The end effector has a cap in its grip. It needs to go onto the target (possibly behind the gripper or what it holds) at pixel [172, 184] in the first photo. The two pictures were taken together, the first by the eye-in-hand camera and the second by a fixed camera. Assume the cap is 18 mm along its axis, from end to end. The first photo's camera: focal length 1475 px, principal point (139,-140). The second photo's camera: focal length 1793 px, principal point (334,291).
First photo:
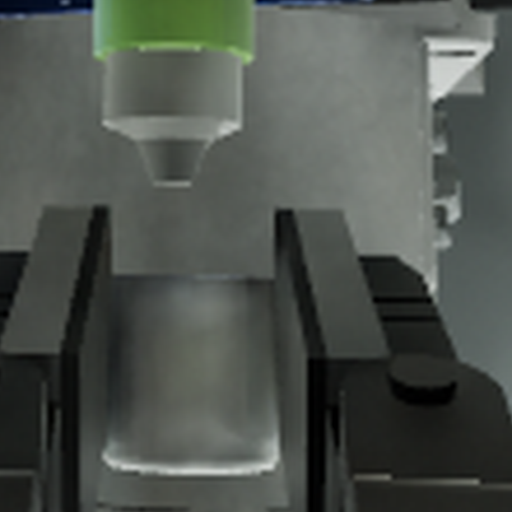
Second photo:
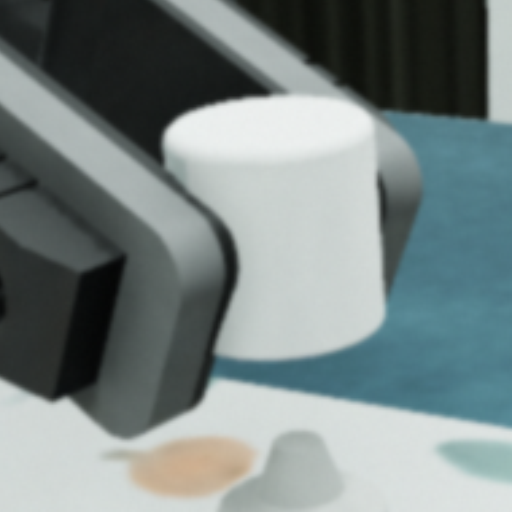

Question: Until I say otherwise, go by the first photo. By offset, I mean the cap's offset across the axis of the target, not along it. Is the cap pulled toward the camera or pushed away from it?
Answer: pulled
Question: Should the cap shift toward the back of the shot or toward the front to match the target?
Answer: Toward the back
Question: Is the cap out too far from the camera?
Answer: No
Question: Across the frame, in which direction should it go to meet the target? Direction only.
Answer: left
